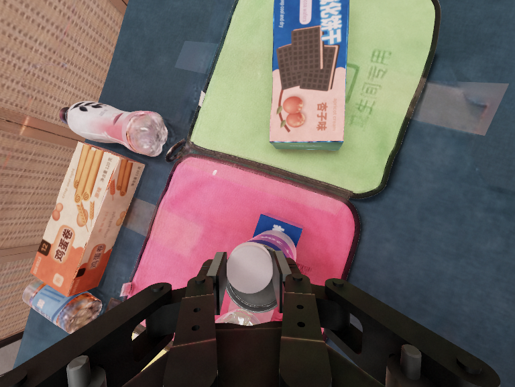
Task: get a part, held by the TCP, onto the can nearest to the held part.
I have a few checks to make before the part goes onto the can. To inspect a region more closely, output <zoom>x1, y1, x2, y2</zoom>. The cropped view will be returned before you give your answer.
<zoom>200, 200, 330, 330</zoom>
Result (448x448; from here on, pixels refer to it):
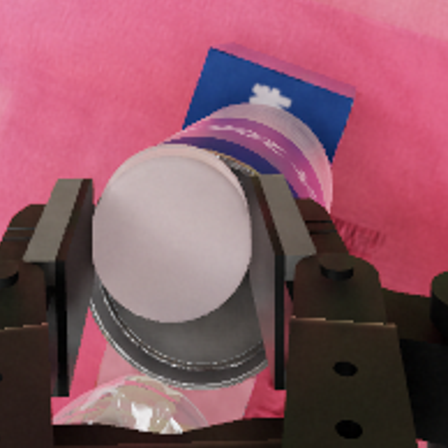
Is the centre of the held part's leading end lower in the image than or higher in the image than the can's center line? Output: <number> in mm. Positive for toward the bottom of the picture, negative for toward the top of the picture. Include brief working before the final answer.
Leading end at [173, 220], can at [192, 265]
Gap along the axis ≈ 6.7 mm
Pushed straight on, it lands at [180, 212]
Its miss has a component of 52.1 px toward the top of the picture
Scale that way ≈ 4.59 px/mm
Offset = 52.1 / 4.59 = 11.4 mm
Answer: -11.4
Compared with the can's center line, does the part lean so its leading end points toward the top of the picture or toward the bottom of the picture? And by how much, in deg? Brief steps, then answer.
Leading end at [173, 220]
10 mm back along its center line: [172, 233]
If it were straight, that would be at [161, 232]
The difference has a component of 0.9 px toward the bottom of the picture
At about 5.06 px/mm, that's 0.9 / 5.06 = 0.2 mm
Its rear end leans asin(0.2 / 10) = 1° that way, so its leading end points toward the top of the picture
Answer: 1 degree up
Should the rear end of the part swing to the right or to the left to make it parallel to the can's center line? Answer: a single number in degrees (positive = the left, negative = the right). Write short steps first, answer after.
Leading end at [173, 220]
10 mm back along its center line: [172, 233]
If it were straight, that would be at [161, 232]
The difference has a component of 10.7 px to the right
At about 4.78 px/mm, that's 10.7 / 4.78 = 2.2 mm
Its rear end leans asin(2.2 / 10) = 13° that way, so its leading end points to the left
Answer: +13
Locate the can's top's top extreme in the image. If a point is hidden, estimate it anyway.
[192, 165]
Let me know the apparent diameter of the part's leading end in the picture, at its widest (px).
154
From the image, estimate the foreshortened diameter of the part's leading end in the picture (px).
150
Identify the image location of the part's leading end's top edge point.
[173, 143]
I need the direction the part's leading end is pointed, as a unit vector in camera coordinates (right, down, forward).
[-0.01, 0.05, 1.00]
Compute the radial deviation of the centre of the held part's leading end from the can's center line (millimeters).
11.7
